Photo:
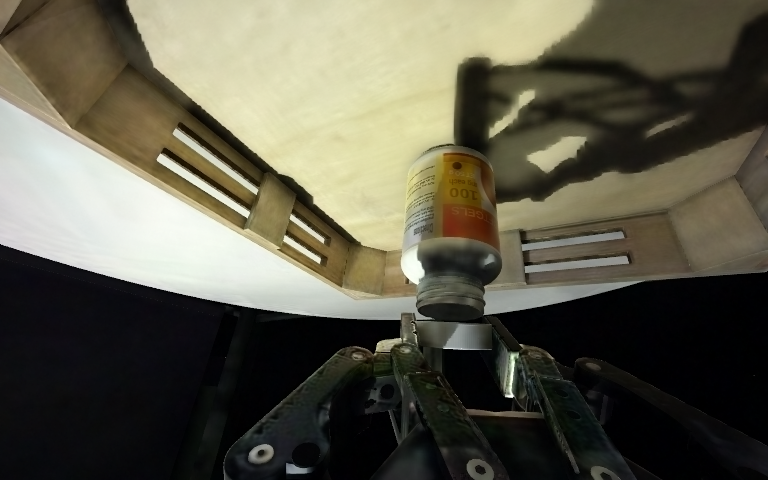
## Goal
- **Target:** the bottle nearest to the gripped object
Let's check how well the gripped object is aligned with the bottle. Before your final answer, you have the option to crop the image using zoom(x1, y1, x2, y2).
zoom(390, 260, 510, 380)
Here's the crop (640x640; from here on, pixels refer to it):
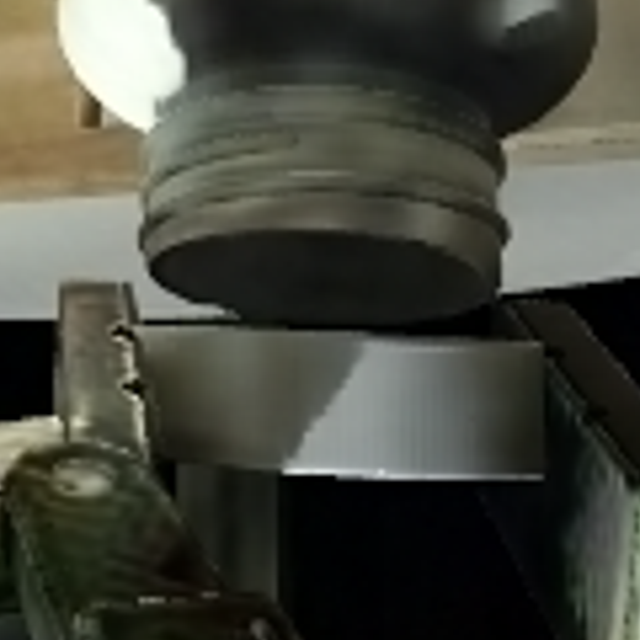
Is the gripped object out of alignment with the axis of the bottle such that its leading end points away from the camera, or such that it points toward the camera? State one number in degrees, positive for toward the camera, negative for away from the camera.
+13
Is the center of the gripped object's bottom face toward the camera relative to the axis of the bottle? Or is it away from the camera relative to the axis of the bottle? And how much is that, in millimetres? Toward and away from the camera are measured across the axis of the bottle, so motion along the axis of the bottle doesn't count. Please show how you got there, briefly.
Leading end at (323, 334), bottle at (320, 281)
Gap along the axis ≈ 6.0 mm
Pushed straight on, it lands at (323, 272)
Its miss has a component of 9.0 px toward the camera
Scale that way ≈ 2.85 px/mm
Offset = 9.0 / 2.85 = 3.2 mm
Answer: 3.2 mm toward
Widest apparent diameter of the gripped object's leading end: 428 px
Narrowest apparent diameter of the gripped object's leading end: 6 px
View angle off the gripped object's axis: 89°
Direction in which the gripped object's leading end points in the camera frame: [0.04, -0.96, 0.27]
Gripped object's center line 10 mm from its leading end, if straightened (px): (324, 442)
